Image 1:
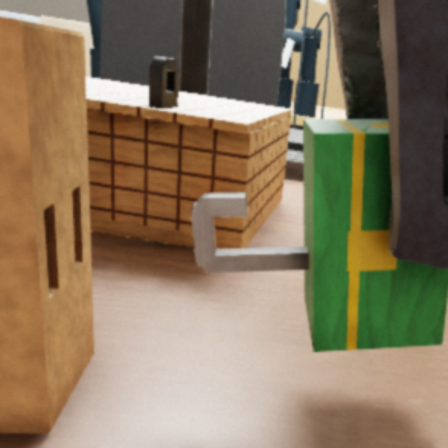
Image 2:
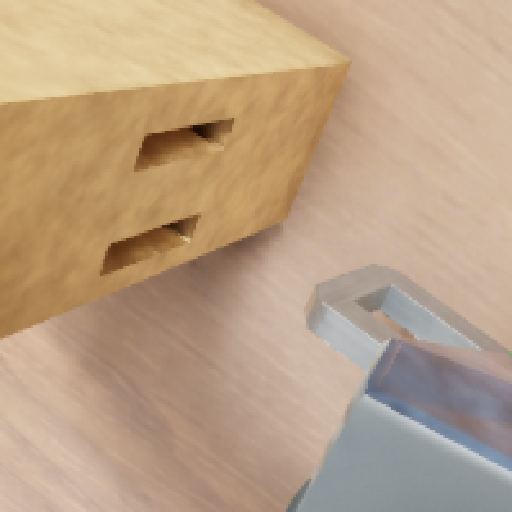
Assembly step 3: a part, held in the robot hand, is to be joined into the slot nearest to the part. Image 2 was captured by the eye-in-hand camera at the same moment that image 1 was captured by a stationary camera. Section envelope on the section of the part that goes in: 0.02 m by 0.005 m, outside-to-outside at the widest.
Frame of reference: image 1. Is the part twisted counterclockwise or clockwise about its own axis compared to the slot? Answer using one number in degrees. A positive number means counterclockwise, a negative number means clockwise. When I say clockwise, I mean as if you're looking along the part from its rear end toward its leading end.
0
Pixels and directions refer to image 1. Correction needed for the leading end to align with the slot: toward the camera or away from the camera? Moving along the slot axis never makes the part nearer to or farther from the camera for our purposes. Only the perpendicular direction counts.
Away
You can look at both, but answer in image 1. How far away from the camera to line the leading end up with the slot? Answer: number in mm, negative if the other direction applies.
+6
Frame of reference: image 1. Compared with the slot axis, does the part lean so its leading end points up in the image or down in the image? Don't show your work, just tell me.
Down
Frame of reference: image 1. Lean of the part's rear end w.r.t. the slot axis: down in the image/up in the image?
Up
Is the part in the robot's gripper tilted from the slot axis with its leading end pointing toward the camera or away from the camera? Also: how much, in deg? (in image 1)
4 degrees away
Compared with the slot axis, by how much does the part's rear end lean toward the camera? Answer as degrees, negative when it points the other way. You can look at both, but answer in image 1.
+4
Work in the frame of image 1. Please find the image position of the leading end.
(194, 234)
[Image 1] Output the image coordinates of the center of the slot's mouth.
(77, 227)
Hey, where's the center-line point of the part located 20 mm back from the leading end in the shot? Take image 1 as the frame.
(273, 232)
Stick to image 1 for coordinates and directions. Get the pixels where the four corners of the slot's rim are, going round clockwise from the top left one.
(72, 190), (79, 185), (82, 261), (75, 269)
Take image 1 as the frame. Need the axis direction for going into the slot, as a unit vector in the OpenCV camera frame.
[-0.98, -0.08, -0.19]
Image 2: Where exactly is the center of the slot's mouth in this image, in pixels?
(187, 143)
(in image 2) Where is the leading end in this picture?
(339, 285)
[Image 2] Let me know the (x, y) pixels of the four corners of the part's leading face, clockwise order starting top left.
(309, 284), (378, 260), (364, 286), (296, 314)
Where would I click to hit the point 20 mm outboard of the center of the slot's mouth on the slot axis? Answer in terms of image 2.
(307, 216)
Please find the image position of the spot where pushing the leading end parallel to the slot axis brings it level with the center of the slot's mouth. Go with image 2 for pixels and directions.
(163, 178)
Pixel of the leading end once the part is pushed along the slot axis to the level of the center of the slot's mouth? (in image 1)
(70, 223)
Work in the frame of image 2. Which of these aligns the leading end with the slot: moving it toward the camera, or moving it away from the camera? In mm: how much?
0 mm
